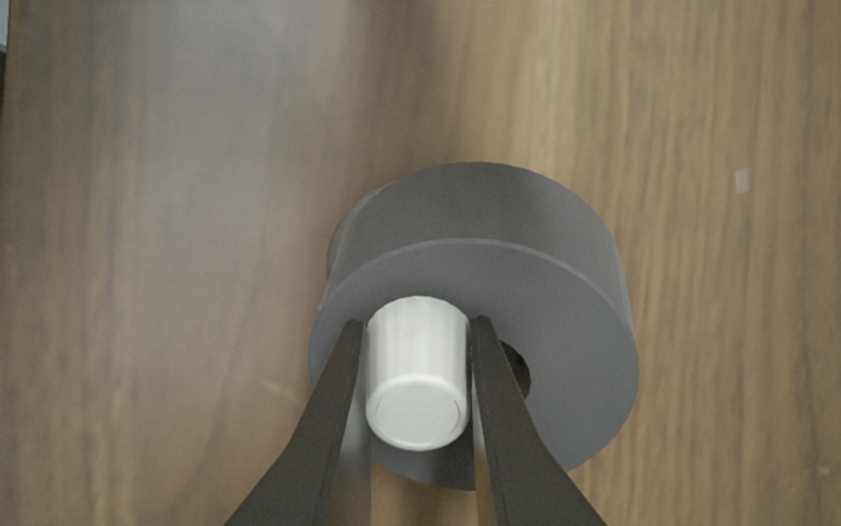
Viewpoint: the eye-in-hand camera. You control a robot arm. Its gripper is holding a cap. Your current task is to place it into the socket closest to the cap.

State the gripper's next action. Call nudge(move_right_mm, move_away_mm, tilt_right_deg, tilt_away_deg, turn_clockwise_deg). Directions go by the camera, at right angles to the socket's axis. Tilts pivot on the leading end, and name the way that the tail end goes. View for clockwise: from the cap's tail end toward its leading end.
nudge(8.8, 9.1, -5, 0, 0)
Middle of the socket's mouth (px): (470, 380)
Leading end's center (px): (419, 338)
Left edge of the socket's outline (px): (409, 372)
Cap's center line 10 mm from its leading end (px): (418, 381)
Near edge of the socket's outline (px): (476, 333)
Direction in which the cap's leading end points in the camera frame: [0.01, -0.56, 0.83]
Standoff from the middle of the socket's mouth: 2 mm
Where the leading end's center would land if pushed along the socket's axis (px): (420, 330)
